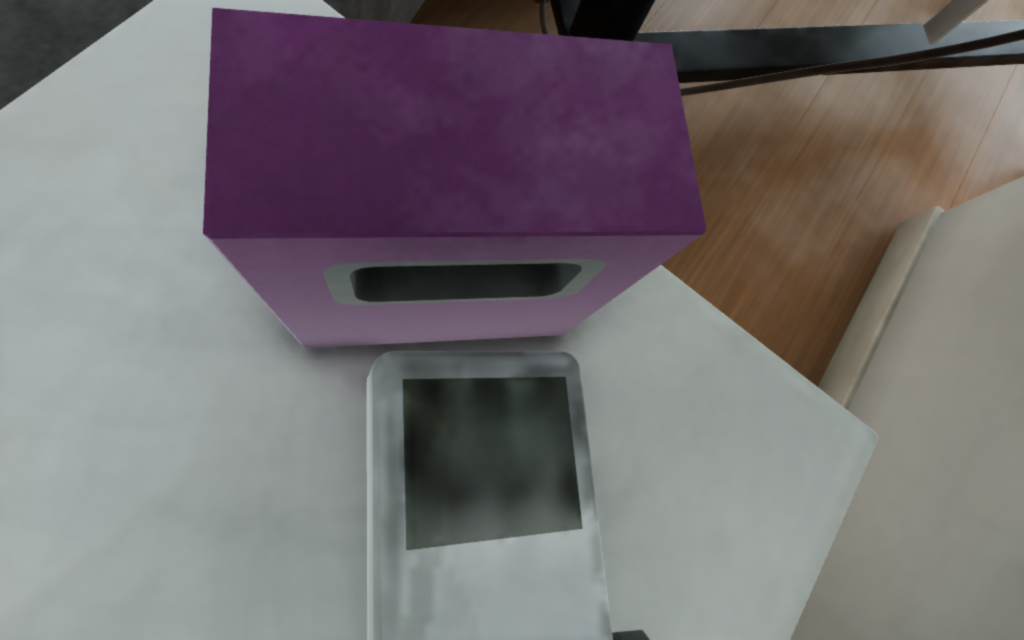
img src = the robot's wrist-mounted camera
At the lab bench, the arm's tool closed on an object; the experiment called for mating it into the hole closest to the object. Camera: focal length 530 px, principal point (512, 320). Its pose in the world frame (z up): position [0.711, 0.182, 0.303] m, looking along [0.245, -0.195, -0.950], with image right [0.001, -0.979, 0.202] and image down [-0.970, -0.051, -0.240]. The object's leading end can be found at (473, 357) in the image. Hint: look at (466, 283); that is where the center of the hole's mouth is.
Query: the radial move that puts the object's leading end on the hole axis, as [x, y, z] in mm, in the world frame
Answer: [0.0, 0.0, -1.9]
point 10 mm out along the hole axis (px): (470, 328)
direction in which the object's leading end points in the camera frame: [-0.08, -0.95, 0.29]
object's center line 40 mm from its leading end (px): (486, 570)
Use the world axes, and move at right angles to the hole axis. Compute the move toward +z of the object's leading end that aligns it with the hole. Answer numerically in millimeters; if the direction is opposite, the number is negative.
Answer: -2
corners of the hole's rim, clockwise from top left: (347, 267), (589, 262), (556, 295), (356, 302)
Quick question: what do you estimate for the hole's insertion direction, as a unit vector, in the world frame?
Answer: [1.00, 0.10, 0.00]
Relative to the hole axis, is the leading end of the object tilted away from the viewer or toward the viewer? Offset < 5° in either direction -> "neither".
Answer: neither
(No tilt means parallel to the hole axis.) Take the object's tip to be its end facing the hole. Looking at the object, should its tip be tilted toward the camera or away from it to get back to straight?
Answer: toward
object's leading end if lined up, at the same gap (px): (472, 359)
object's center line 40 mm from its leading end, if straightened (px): (489, 567)
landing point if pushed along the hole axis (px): (467, 280)
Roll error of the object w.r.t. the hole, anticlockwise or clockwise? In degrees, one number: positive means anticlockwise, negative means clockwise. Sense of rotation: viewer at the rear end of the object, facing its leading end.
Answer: -8
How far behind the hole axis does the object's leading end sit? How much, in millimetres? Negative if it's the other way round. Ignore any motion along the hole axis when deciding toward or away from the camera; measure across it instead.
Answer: -2
